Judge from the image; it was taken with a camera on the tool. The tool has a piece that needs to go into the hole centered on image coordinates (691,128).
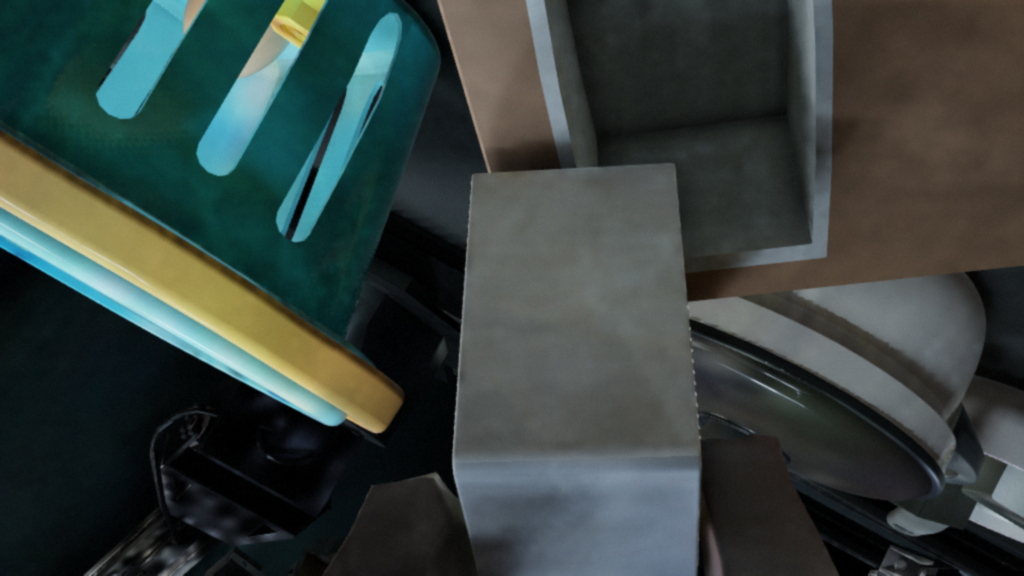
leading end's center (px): [582, 277]
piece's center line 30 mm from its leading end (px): [585, 503]
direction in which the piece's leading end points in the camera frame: [0.03, -0.76, 0.65]
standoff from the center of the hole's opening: 2.7 mm
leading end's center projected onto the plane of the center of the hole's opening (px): [581, 260]
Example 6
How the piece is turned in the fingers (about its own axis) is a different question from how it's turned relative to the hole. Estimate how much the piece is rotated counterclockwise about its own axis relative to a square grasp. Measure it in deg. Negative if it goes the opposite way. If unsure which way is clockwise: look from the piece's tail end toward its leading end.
1
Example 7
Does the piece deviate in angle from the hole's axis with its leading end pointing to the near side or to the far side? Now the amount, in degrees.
0°
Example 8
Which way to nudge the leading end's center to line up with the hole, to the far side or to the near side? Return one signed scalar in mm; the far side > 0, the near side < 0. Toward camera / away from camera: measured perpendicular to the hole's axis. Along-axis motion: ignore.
-19.7
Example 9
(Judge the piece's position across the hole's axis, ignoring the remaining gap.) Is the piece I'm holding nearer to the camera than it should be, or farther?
It's farther than it should be.
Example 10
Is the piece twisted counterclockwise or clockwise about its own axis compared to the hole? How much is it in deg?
clockwise, 5°
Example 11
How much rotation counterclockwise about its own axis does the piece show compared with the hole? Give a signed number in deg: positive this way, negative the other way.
-5
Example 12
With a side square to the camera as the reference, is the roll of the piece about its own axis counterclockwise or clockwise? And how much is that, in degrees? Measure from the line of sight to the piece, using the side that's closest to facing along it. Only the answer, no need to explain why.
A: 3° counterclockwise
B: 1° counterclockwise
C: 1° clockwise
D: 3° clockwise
A
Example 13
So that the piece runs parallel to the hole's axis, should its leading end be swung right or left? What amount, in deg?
0°
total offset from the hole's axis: 23.6 mm
